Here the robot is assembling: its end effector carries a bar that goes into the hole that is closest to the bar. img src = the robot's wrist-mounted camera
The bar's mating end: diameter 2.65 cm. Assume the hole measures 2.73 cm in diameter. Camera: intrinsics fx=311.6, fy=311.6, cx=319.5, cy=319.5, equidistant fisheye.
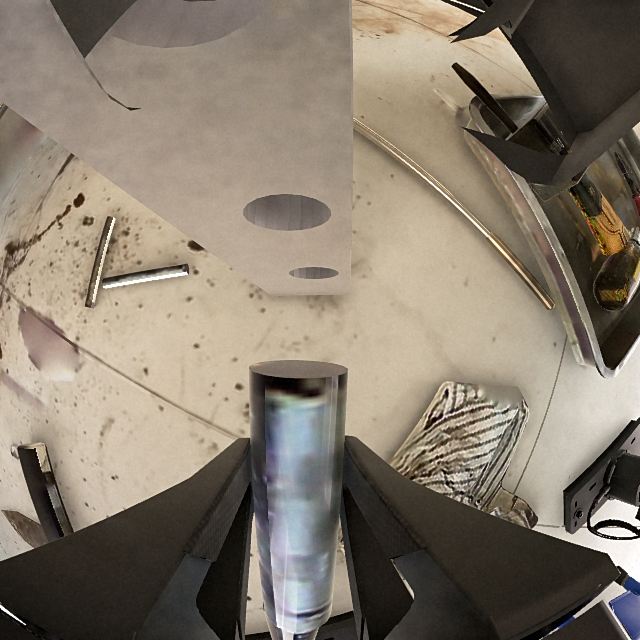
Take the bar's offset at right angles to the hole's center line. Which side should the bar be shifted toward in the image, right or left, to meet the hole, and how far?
Left, 3.9 mm

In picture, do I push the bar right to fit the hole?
No

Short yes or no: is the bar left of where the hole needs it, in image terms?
No

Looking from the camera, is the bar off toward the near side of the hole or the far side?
Near side

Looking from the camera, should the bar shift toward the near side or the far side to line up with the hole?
Far side

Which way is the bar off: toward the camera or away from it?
Toward the camera, 6.0 mm.

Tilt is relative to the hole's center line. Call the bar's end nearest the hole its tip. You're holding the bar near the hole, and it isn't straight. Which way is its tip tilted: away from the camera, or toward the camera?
toward

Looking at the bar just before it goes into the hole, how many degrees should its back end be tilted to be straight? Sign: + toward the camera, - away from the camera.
+7°
